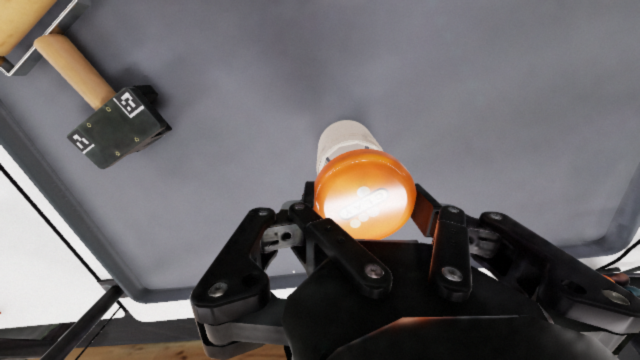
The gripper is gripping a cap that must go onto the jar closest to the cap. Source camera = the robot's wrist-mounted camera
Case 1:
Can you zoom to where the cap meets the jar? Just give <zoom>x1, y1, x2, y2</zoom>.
<zoom>290, 80, 460, 250</zoom>
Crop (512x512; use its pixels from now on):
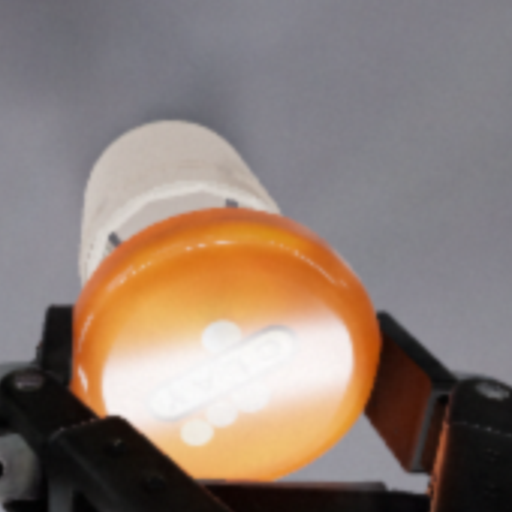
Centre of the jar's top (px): (190, 285)
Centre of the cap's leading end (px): (214, 345)
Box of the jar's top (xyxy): [88, 185, 294, 372]
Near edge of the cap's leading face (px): (176, 213)
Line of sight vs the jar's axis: 25.8°
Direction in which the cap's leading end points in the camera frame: [0.00, -0.45, 0.89]
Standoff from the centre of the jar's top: 46.6 mm
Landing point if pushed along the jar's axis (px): (191, 270)
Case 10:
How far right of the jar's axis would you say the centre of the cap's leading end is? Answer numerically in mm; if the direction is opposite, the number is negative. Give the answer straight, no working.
1.6
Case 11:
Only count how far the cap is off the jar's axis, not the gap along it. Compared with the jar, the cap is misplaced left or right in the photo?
Right
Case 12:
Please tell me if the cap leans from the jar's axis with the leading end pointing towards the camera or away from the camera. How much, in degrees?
Towards, 1.1°
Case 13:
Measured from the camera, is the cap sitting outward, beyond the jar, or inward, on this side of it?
Inward
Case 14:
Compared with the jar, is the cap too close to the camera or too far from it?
Too close
